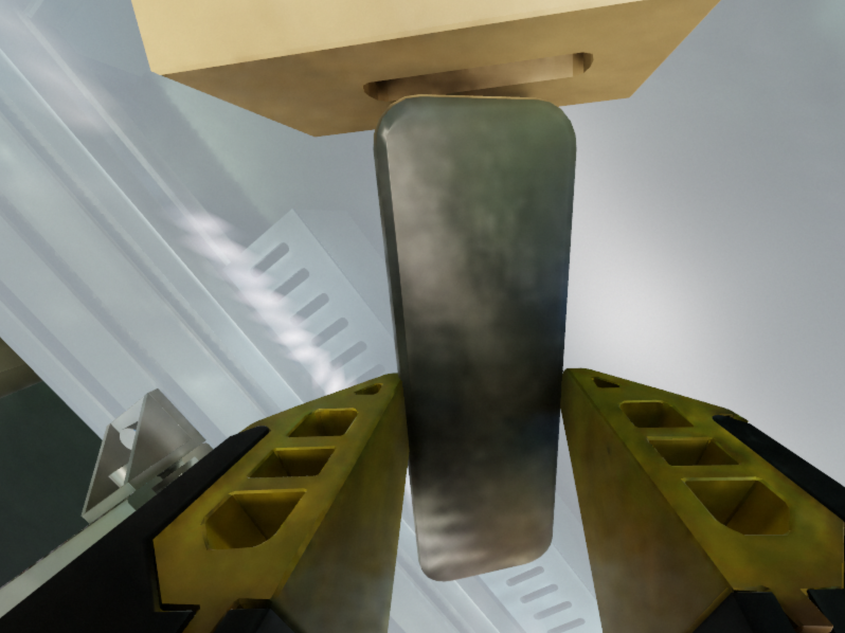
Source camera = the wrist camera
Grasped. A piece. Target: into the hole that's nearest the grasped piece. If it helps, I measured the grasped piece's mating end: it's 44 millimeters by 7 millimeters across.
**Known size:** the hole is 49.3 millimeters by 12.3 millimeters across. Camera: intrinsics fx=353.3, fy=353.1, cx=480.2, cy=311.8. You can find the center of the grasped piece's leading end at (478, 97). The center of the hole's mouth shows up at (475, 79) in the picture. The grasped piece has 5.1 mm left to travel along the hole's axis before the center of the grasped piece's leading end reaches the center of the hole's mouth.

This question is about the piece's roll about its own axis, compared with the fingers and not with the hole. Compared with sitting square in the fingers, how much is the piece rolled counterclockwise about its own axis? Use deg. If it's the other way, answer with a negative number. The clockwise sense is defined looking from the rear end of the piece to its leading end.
-11
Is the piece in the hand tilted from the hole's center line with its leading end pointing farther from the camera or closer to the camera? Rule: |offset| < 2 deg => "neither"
Closer
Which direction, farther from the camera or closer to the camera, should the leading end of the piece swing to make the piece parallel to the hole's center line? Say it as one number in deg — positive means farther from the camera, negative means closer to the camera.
5
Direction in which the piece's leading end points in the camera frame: [-0.02, -0.94, -0.33]
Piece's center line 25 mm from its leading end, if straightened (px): (488, 221)
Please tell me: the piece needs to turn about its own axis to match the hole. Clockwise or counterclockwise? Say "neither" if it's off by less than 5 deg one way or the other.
Counterclockwise
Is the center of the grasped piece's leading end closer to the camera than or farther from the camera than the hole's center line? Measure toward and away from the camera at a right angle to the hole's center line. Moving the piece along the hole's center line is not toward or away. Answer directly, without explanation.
Closer
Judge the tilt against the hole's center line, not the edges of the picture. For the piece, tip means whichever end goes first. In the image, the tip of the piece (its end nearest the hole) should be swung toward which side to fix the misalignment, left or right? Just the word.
left
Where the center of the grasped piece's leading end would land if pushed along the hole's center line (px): (476, 69)
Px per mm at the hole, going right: 4.6
